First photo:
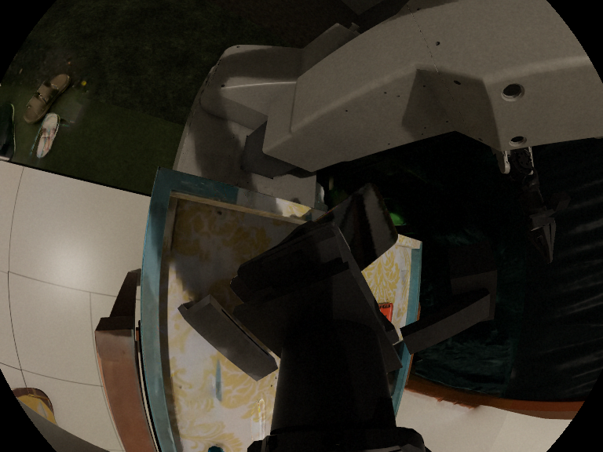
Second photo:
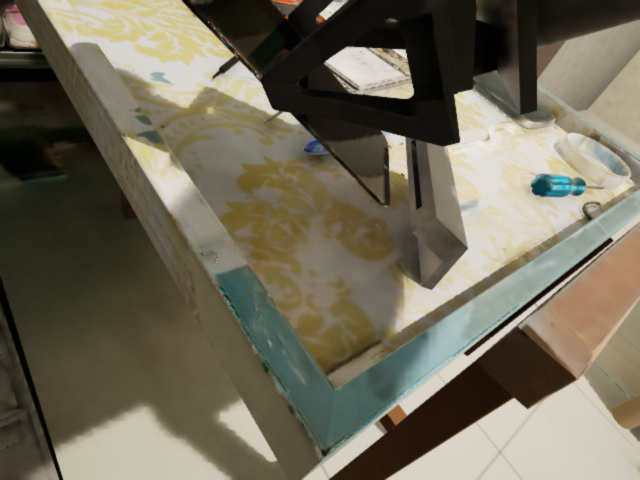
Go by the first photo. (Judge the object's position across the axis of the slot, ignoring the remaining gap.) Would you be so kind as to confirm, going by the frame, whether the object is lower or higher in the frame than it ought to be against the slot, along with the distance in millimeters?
Higher, 17.3 mm
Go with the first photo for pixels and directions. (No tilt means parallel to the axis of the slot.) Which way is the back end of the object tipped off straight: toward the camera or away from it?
The back end is tipped toward the camera.
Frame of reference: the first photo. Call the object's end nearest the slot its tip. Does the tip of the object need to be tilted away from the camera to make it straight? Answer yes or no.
no
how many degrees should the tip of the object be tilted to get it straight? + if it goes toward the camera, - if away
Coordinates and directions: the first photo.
+4°
